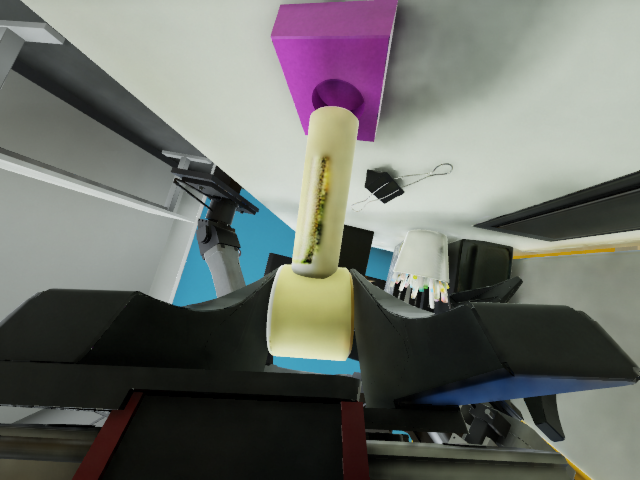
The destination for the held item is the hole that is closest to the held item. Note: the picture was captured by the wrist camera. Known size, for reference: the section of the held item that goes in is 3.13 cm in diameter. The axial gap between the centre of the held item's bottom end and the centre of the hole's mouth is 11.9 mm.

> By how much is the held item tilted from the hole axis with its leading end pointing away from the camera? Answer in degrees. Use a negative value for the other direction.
-13
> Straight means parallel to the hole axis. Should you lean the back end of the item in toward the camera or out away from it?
toward
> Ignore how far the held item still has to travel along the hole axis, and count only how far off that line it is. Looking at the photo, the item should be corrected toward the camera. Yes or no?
No
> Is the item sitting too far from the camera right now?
No
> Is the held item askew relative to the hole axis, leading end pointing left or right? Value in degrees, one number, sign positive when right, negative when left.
-9
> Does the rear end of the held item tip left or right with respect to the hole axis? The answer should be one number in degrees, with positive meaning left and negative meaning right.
-9
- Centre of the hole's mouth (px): (337, 104)
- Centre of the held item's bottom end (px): (333, 117)
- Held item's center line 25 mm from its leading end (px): (329, 158)
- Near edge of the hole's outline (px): (343, 80)
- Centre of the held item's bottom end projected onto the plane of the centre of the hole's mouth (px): (337, 101)
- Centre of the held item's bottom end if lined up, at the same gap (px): (333, 121)
